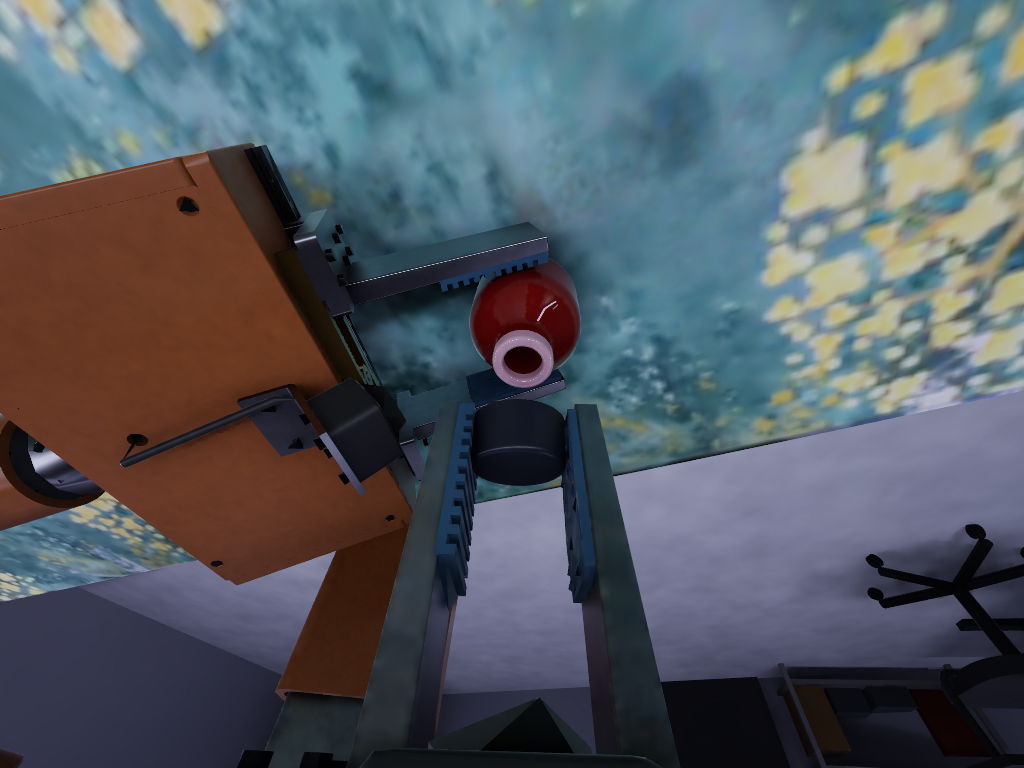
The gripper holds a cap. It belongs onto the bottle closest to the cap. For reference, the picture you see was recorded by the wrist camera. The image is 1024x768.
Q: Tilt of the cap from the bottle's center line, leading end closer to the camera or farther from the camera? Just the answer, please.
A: Closer

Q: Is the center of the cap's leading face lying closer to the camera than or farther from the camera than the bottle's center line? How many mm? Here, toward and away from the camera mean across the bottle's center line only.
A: Closer, 3.1 mm

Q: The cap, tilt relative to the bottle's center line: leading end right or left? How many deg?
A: Left, 1.9 deg

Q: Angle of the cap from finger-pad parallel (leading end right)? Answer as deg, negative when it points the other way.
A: +0.4

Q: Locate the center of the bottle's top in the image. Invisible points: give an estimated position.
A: (522, 364)

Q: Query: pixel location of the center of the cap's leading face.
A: (518, 423)

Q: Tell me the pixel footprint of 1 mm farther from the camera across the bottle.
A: 2.3

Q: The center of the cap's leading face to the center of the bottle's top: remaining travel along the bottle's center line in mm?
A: 32.7 mm

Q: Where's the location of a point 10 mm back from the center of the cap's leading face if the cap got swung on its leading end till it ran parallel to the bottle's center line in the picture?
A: (516, 450)

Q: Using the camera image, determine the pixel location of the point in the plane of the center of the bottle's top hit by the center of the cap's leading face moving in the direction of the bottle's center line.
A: (522, 357)
